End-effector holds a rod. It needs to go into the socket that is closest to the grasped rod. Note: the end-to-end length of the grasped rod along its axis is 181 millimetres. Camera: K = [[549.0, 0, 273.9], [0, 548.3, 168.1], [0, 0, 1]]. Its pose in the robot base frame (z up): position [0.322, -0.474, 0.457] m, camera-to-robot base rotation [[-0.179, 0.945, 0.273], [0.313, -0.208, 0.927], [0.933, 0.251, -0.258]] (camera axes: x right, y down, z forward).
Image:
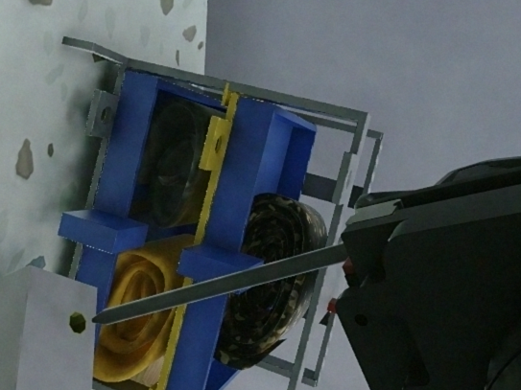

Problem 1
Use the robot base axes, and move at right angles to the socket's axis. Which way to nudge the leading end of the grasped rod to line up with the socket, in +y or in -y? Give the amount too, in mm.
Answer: +y, 3.7 mm
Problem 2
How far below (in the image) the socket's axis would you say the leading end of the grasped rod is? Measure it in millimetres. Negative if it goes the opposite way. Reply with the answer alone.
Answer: 1.4
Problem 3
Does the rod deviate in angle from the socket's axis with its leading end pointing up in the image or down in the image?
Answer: up
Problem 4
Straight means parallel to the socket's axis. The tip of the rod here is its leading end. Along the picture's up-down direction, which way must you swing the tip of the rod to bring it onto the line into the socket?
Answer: Downward
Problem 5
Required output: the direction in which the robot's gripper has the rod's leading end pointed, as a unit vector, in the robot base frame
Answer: [0.55, 0.02, -0.83]
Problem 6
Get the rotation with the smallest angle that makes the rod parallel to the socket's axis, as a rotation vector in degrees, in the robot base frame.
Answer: [-1, -4, -1]
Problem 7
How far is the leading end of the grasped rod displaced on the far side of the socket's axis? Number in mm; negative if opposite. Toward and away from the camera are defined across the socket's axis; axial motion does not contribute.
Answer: -3.5
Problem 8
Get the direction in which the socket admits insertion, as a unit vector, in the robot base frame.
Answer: [0.61, 0.00, -0.79]
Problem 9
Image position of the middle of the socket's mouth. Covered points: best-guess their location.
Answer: [77, 322]
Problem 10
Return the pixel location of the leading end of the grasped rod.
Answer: [93, 320]
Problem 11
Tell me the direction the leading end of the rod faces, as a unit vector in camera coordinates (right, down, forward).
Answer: [-0.87, 0.31, 0.38]
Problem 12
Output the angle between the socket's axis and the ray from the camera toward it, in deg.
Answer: 45 degrees
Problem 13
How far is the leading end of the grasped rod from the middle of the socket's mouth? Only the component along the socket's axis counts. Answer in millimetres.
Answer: 12.0 mm
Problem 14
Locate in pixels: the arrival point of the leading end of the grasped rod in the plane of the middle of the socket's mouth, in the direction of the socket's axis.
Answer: [72, 328]
